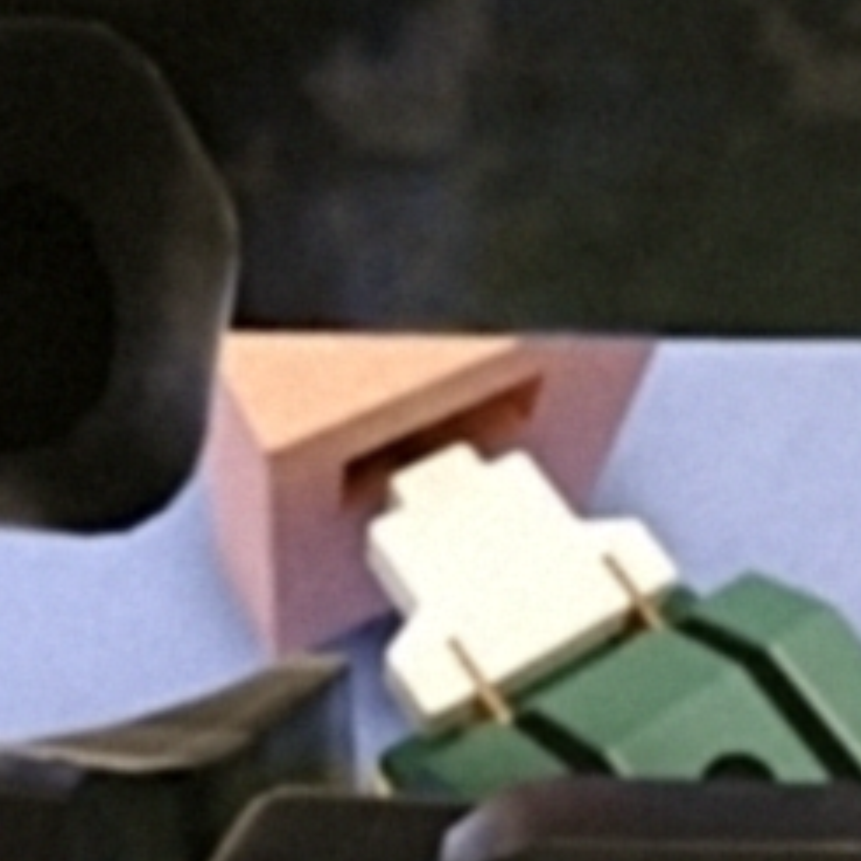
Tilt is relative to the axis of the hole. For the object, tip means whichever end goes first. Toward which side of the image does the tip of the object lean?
Left

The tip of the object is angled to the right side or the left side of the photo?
It is angled to the left side.

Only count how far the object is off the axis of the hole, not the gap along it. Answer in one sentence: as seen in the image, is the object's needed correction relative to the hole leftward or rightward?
Its needed correction is rightward.

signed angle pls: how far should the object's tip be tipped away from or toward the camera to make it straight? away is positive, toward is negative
-4°

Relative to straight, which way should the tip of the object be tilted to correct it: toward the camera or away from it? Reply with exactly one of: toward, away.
toward

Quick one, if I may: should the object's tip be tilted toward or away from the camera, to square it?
Toward
